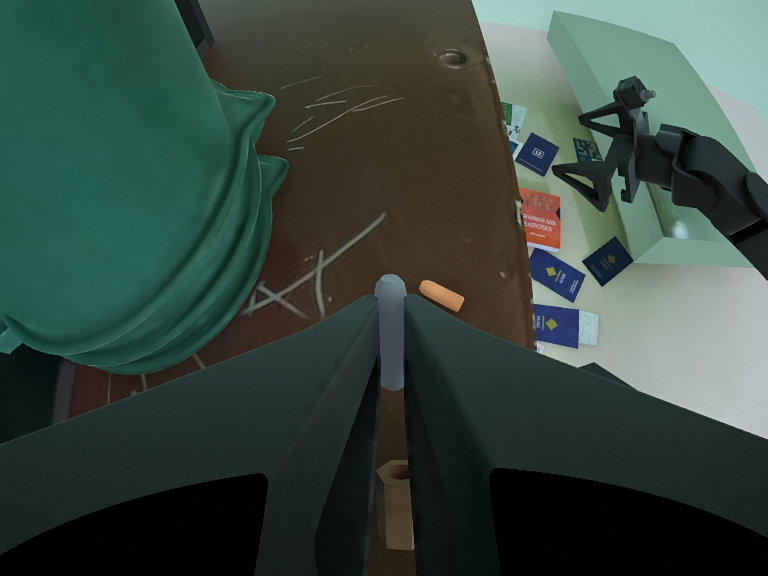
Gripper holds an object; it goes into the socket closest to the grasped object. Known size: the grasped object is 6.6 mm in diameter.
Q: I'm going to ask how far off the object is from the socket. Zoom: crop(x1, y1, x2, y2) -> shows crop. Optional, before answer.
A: crop(260, 256, 580, 576)
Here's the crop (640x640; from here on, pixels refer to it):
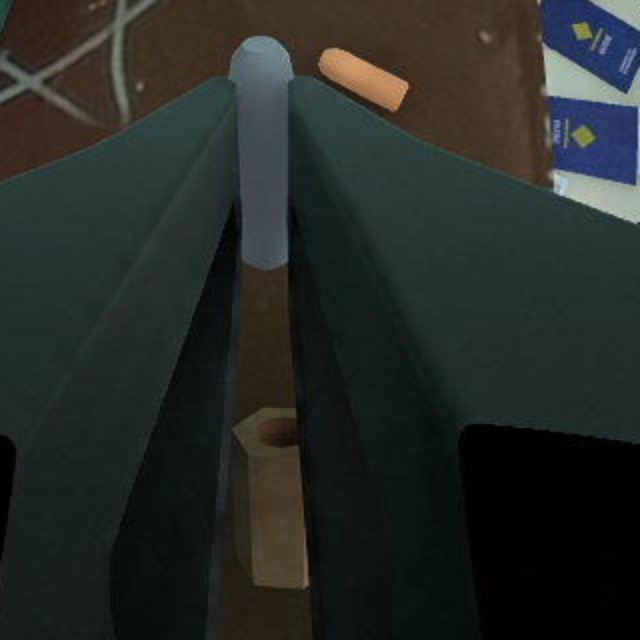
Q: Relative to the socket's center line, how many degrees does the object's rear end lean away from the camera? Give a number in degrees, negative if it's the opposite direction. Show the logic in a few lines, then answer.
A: If it were straight, the object would be seen about 70° from end-on
It's seen about 47° from end-on
Its rear end leans 70 - 47 = 23° closer to the camera, so its leading end points farther from the camera
Answer: -23
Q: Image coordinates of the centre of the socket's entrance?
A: x=282, y=431
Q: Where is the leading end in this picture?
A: x=266, y=253
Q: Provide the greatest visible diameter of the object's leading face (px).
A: 56
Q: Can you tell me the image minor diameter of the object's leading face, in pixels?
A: 37
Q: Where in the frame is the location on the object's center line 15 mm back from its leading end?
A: x=263, y=151
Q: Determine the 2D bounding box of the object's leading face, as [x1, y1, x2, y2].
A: [238, 235, 294, 272]
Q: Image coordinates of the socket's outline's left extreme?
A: x=254, y=432
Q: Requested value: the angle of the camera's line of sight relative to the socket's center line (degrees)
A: 56
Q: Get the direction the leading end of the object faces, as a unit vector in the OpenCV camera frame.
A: [0.04, 0.88, 0.47]
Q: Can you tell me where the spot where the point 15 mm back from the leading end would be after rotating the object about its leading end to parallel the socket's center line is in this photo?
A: x=262, y=131
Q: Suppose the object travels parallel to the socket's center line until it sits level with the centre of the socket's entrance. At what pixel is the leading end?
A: x=270, y=433
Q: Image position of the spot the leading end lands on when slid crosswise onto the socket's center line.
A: x=279, y=252
